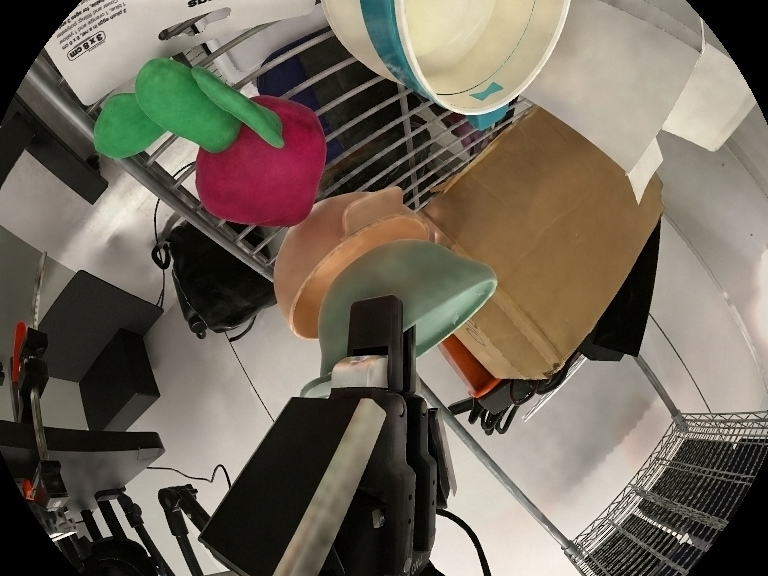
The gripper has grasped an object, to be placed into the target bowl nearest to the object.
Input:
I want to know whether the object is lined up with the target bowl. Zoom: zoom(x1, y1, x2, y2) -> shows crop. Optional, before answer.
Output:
zoom(220, 130, 490, 400)
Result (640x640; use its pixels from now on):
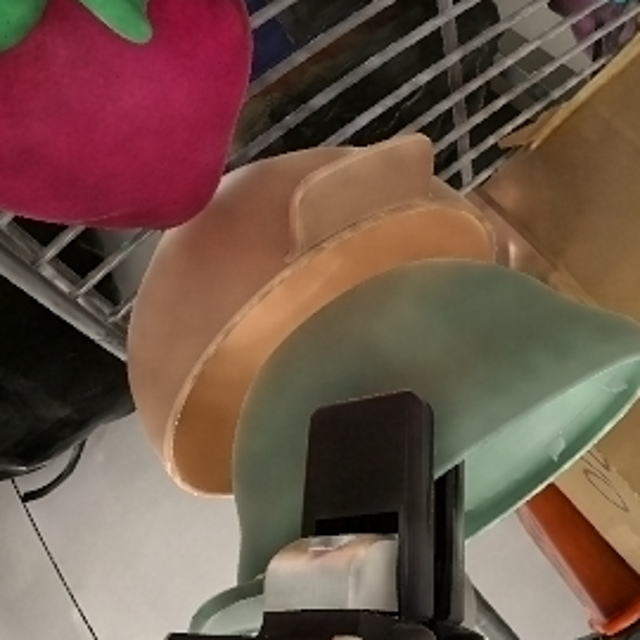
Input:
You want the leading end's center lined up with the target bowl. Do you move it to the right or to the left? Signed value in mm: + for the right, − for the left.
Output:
-5.9
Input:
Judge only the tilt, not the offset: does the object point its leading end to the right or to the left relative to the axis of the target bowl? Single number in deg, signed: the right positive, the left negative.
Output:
6
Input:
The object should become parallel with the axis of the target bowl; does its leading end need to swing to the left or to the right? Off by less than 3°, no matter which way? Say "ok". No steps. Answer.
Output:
left
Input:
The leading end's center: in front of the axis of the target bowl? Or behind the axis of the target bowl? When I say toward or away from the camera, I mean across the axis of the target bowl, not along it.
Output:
in front
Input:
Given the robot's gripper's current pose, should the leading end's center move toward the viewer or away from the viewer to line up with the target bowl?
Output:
away
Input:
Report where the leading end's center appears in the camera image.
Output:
(365, 357)
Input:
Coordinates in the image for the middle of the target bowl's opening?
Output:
(345, 366)
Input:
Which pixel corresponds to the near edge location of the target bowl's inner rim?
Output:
(275, 289)
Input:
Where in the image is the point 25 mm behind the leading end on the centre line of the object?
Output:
(415, 429)
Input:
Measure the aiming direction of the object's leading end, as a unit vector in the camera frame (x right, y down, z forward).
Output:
[-0.54, -0.76, 0.36]
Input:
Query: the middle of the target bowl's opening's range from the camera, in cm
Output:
20.1 cm
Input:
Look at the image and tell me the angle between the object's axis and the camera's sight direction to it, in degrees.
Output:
66°
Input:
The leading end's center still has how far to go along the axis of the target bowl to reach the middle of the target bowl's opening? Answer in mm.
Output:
6.7 mm
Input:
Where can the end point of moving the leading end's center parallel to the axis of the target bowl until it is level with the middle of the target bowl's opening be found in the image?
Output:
(351, 341)
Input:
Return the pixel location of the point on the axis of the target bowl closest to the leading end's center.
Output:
(359, 382)
